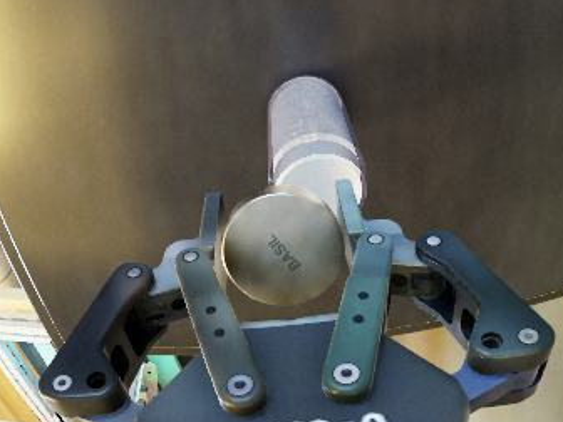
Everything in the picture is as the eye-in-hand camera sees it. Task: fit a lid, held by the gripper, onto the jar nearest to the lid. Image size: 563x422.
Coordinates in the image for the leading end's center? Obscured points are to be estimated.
(282, 239)
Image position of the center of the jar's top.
(318, 179)
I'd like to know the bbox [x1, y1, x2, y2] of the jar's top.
[270, 137, 365, 216]
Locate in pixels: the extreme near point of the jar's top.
(314, 136)
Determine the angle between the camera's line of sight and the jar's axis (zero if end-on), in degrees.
33°
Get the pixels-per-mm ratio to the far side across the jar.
1.9
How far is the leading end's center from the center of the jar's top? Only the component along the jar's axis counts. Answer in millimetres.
35.9 mm
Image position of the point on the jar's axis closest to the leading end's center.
(327, 228)
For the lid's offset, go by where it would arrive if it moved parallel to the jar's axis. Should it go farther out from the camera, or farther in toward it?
Farther in toward the camera, 3.1 mm.
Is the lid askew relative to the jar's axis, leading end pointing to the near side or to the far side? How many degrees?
Far side, 20°
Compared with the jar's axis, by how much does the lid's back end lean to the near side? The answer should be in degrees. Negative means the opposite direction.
+20
